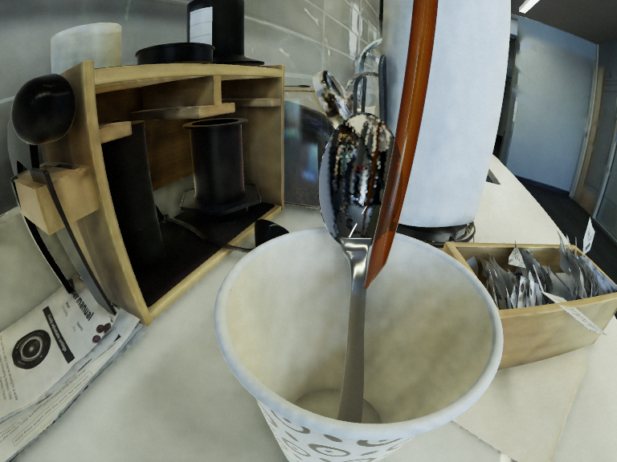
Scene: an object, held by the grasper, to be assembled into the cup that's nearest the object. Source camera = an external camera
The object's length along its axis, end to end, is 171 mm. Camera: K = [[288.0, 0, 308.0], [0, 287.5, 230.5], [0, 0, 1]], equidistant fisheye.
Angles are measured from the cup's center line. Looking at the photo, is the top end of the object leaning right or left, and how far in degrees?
Right, 3°

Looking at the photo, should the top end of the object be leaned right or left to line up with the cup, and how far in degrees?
Left, 3°

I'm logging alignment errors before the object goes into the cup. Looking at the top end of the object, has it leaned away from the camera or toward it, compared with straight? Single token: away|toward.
toward

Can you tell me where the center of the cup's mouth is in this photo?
(366, 293)

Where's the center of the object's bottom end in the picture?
(367, 287)

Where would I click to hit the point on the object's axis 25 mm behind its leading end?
(386, 212)

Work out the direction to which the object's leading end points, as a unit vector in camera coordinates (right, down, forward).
[-0.08, 0.85, 0.51]

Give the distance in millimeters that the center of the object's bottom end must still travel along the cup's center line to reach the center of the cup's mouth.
2 mm

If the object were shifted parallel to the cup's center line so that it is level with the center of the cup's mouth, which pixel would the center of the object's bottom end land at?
(366, 292)

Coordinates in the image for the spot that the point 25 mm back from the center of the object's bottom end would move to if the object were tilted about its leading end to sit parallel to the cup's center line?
(381, 209)

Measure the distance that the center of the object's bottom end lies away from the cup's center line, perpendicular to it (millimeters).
0
